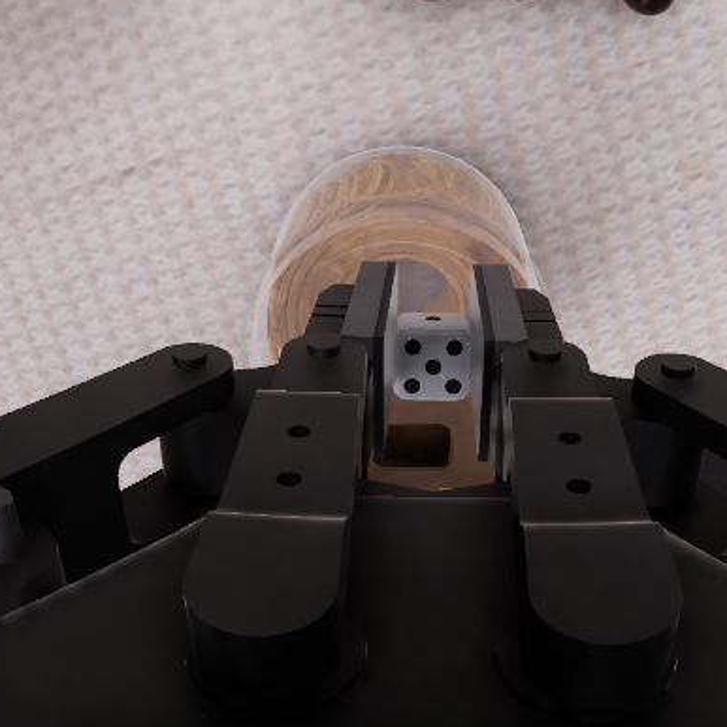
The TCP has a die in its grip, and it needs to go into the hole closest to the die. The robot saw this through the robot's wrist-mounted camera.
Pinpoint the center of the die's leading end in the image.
x=430, y=391
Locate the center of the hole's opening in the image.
x=412, y=444
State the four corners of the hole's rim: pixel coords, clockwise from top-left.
x=372, y=424, x=449, y=423, x=456, y=465, x=372, y=467
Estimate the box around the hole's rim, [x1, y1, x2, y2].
[372, 423, 456, 467]
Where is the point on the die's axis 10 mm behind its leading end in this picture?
x=432, y=344
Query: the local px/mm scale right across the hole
5.0
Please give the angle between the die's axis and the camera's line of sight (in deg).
70°
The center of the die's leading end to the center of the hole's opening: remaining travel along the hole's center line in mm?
10.2 mm
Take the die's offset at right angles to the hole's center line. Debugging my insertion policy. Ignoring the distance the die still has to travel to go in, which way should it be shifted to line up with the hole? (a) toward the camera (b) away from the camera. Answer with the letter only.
a
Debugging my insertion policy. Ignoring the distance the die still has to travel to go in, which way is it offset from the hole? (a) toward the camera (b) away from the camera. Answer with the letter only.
b
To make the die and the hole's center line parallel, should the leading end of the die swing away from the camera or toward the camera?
away
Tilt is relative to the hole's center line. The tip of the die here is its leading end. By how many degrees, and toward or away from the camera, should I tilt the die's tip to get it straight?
10 degrees, away from the camera.
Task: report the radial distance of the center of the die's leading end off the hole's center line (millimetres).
5.6 mm
